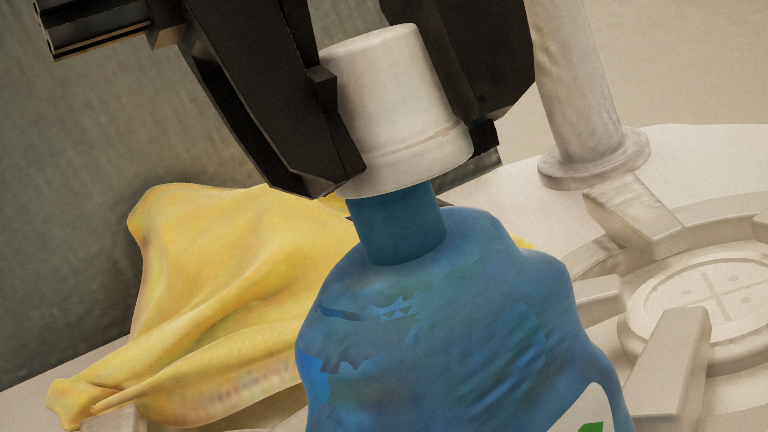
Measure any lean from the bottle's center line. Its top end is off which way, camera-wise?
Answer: Away from the camera.
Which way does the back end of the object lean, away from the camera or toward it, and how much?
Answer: Away from the camera, 10 degrees.
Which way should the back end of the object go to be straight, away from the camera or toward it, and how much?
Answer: Toward the camera, 10 degrees.
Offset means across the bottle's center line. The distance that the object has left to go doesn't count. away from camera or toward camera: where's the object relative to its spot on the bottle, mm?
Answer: toward camera, 7.6 mm
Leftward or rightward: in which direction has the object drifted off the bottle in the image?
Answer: Rightward
